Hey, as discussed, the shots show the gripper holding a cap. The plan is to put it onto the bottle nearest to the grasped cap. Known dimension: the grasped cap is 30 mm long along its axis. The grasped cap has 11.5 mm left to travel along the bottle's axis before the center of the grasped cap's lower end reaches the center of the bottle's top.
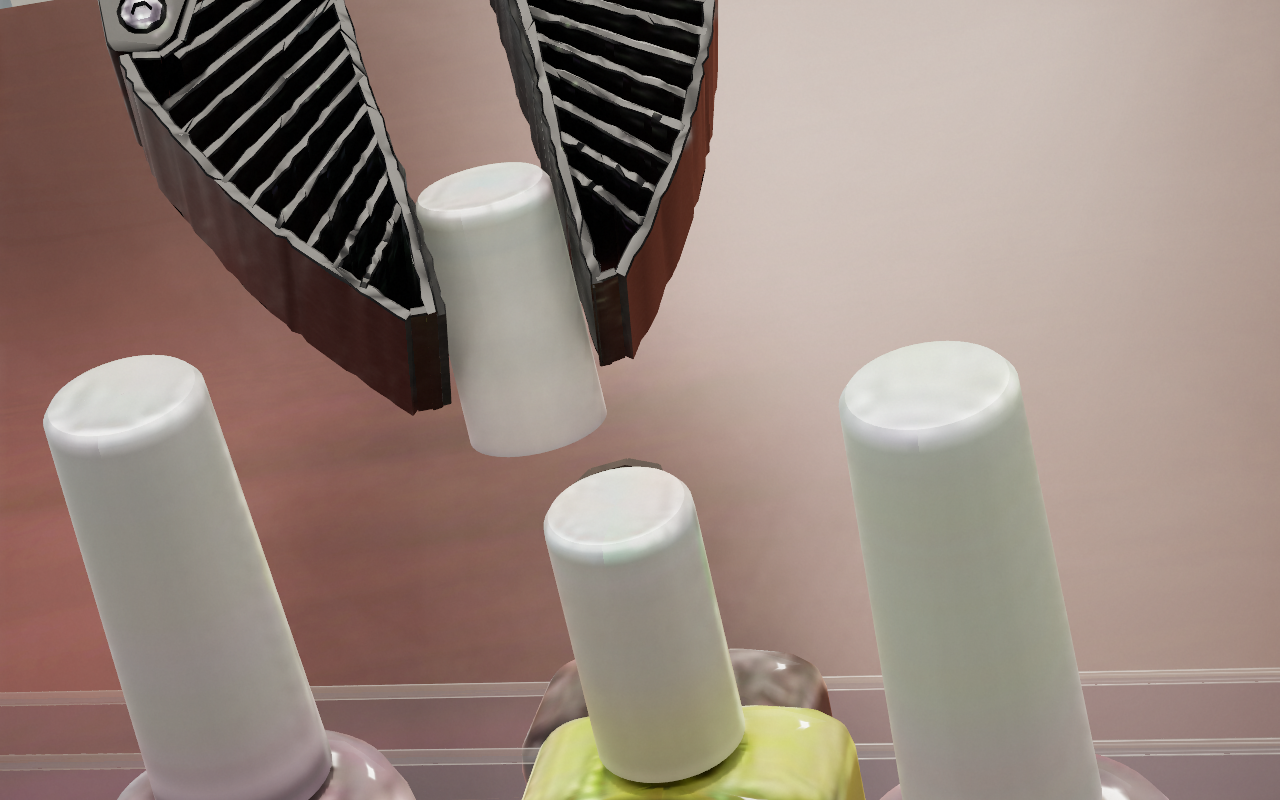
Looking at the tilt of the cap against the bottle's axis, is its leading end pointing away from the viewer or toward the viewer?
Toward
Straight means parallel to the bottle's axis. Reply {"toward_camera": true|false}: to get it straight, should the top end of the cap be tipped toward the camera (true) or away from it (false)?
{"toward_camera": true}
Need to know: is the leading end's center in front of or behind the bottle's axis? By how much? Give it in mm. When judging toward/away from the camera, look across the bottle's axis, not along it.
In front, 1.7 mm
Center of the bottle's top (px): (617, 486)
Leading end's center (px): (538, 426)
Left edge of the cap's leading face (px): (470, 442)
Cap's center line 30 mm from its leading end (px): (480, 186)
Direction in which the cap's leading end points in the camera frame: [0.21, 0.90, 0.38]
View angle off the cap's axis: 67.7°
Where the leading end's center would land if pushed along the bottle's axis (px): (559, 508)
